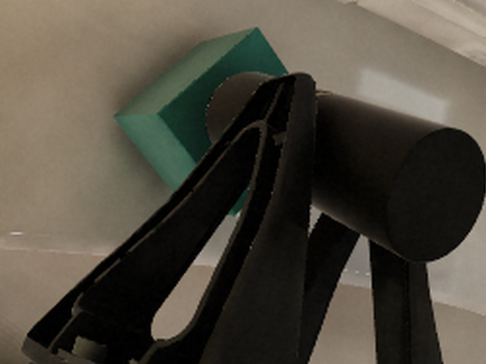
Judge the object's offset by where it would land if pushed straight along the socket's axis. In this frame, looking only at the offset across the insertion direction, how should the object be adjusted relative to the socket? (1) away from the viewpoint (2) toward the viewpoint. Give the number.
1
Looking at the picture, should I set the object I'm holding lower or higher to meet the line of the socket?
lower
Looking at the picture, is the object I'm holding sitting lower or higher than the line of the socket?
higher
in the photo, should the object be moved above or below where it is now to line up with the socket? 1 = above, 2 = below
2
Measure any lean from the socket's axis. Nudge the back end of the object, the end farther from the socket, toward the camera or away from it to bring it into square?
Away from it
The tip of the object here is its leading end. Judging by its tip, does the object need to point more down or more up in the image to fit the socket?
down
